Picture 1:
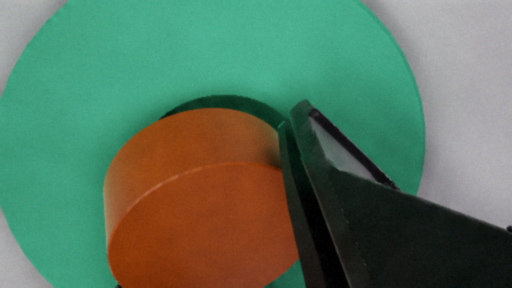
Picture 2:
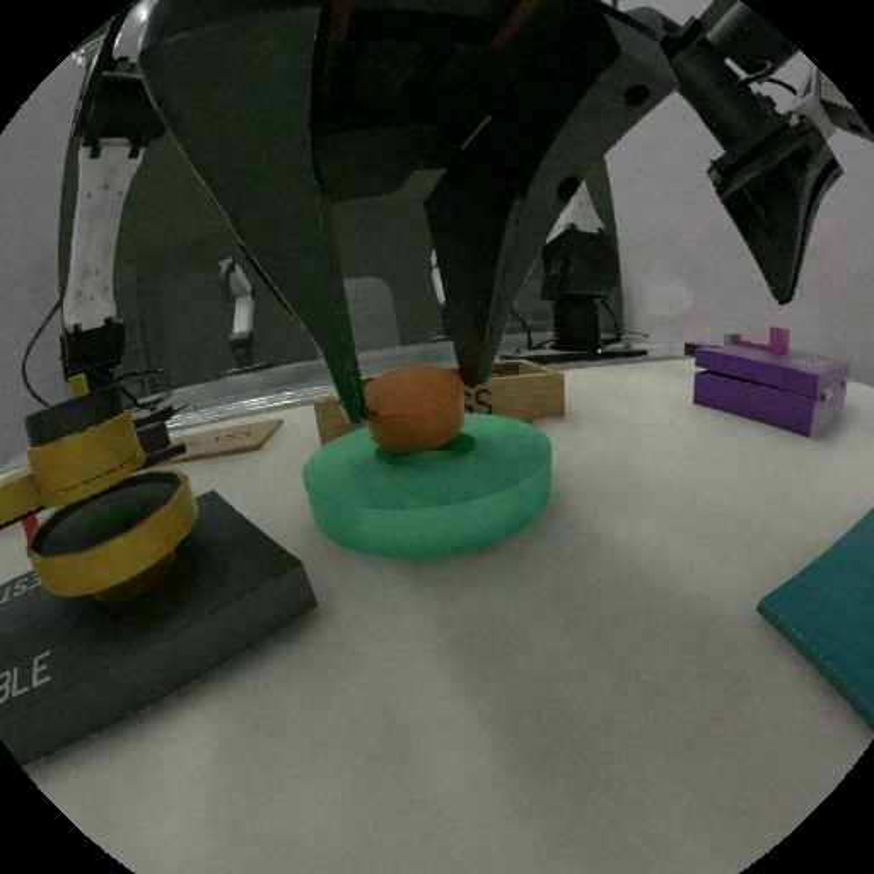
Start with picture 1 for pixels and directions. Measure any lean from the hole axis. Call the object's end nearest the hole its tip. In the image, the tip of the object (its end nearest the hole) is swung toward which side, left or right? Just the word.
left
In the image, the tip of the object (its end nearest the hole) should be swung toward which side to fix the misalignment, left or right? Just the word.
right
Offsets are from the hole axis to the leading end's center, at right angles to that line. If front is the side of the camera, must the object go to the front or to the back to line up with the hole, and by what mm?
To the back, 4 mm.
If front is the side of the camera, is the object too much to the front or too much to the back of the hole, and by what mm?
Too much to the front, 4 mm.
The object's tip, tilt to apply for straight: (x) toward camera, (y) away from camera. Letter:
y
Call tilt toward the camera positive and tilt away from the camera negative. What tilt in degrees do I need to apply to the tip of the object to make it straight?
-16°
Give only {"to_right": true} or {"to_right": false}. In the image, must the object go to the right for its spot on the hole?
{"to_right": true}
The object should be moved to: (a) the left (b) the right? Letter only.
b
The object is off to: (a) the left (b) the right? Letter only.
a
